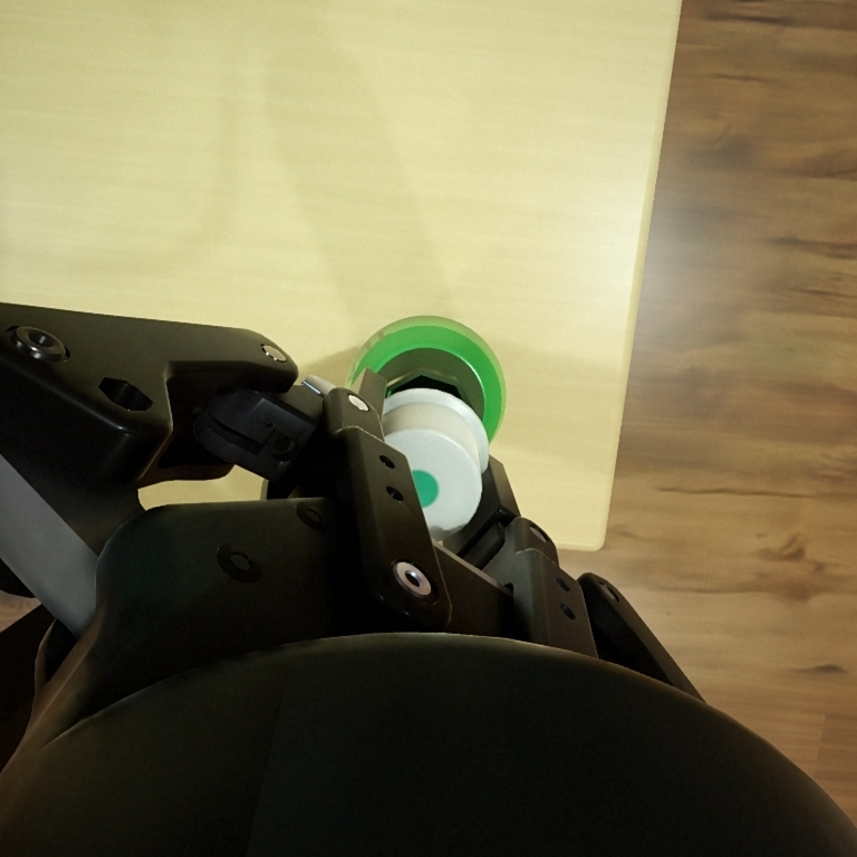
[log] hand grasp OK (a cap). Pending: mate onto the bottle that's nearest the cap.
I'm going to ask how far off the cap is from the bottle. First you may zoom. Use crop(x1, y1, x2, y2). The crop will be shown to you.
crop(280, 300, 560, 580)
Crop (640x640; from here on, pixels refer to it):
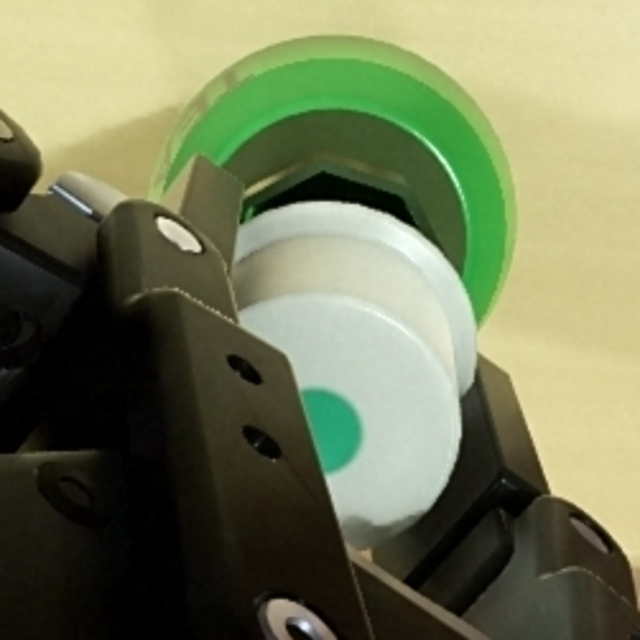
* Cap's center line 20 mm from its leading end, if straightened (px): (323, 383)
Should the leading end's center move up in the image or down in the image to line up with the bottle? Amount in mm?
Up, 7.2 mm
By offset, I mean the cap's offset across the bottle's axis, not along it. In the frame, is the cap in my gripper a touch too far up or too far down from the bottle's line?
down
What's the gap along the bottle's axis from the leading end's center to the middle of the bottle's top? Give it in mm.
Can't tell exactly from nearly end-on: probably 0 to 17 mm. A side view would settle it.
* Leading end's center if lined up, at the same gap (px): (331, 286)
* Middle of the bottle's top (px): (331, 279)
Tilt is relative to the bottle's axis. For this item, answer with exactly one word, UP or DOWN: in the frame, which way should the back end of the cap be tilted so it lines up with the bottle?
UP
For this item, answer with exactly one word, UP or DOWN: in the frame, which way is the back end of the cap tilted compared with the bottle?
DOWN
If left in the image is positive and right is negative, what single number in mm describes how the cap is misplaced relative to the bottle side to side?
+0.8 mm
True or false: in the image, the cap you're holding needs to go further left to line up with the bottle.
False
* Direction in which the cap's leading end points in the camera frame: [0.04, -0.34, 0.94]
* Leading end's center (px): (324, 346)
